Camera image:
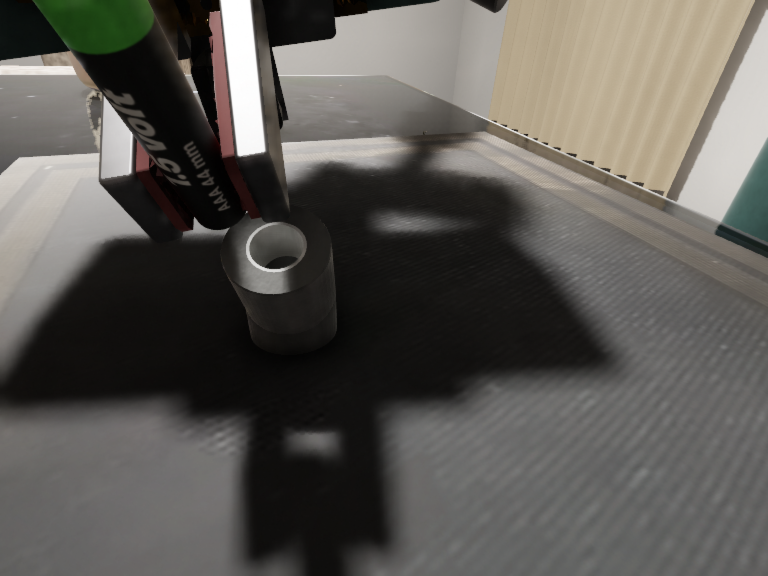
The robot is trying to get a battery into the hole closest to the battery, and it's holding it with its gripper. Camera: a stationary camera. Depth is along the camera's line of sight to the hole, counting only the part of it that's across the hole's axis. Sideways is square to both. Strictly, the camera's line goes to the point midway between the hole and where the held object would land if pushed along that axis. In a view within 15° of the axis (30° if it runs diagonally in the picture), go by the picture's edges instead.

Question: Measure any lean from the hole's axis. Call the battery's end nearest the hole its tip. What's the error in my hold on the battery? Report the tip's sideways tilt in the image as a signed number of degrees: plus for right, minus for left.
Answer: 4°
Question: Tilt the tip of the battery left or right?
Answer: Left
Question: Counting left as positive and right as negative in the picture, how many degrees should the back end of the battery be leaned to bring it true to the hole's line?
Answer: -4°
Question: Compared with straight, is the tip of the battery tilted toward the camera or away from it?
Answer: The tip is tilted 4° away from the camera.
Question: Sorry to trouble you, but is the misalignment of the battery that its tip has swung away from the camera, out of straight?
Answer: Yes
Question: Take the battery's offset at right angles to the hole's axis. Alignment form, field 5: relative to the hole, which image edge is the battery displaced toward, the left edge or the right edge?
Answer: Left edge
